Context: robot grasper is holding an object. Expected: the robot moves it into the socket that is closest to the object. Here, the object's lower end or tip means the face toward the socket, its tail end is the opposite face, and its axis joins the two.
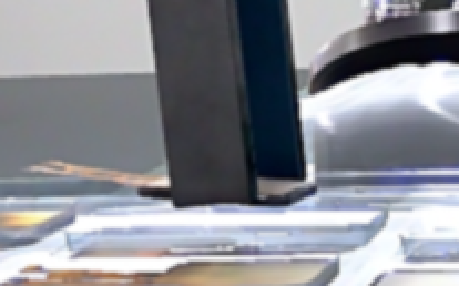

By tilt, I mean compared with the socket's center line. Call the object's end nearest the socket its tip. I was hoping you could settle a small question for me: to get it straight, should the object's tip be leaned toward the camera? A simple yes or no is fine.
No
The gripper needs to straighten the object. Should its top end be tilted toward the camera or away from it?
toward
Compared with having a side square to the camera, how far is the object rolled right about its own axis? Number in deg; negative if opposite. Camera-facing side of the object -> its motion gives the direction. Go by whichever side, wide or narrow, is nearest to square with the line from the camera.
-17
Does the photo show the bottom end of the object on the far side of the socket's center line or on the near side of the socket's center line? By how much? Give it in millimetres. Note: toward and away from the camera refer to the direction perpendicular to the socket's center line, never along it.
Can't tell exactly from this view: probably between 2 mm to the far side and 14 mm to the far side. A closer look or another angle would help.
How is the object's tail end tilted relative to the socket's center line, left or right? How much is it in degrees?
Right, 6 degrees
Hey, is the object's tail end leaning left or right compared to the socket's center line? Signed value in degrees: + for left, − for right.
-6
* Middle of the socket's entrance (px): (227, 217)
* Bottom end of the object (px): (229, 194)
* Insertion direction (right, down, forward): [0.05, 1.00, 0.04]
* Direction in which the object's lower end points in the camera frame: [-0.04, 1.00, 0.00]
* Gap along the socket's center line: 5 mm
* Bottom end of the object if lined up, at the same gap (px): (226, 197)
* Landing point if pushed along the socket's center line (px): (230, 214)
